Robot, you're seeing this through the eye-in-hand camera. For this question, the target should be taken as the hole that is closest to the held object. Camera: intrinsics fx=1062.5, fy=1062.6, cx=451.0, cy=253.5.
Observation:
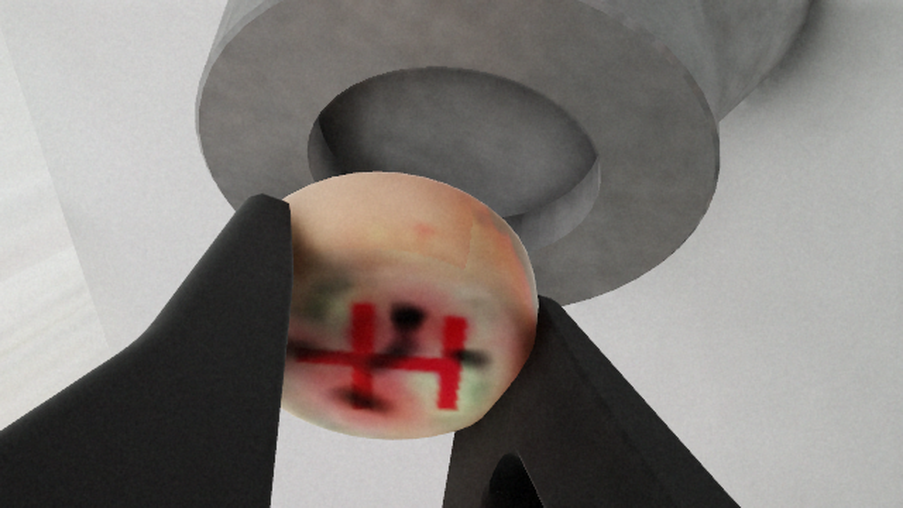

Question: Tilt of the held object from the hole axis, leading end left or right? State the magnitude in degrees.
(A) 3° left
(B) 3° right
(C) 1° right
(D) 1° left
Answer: A
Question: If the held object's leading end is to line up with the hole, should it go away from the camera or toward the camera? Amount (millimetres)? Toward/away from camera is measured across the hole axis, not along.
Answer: 5.2 mm away
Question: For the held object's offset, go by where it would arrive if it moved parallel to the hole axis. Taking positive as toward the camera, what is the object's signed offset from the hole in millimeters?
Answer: +5.2 mm
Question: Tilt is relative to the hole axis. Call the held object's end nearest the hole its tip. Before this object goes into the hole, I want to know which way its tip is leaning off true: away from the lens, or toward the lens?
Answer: Away from the lens
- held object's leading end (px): [389, 272]
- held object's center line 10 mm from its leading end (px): [380, 356]
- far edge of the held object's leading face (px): [378, 362]
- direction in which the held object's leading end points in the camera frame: [0.04, -0.70, 0.71]
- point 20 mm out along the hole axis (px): [429, 335]
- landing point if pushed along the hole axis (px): [414, 134]
